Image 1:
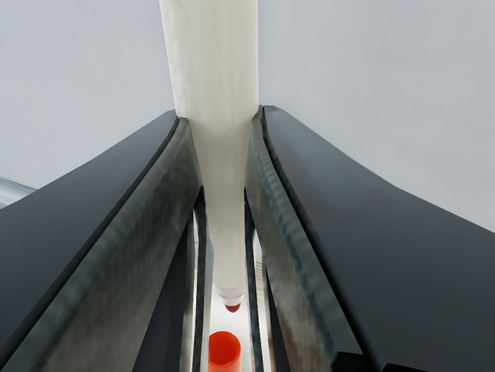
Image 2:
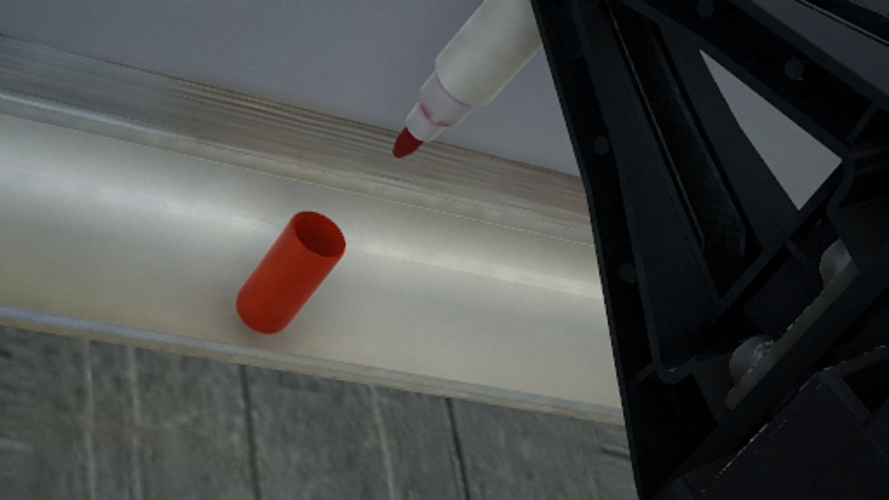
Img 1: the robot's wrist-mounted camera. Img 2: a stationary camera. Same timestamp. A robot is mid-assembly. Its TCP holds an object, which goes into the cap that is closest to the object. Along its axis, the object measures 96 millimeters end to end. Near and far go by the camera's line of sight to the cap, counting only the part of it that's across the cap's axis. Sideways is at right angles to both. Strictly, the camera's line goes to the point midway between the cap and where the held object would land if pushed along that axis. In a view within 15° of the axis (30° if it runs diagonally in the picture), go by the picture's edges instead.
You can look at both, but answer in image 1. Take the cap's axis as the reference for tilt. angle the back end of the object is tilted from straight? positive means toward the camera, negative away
+3.2°
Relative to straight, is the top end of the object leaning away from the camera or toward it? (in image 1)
It leans 3.2 degrees toward the camera.
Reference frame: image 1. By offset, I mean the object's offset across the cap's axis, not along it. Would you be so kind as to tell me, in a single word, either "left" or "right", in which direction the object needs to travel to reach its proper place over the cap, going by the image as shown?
left
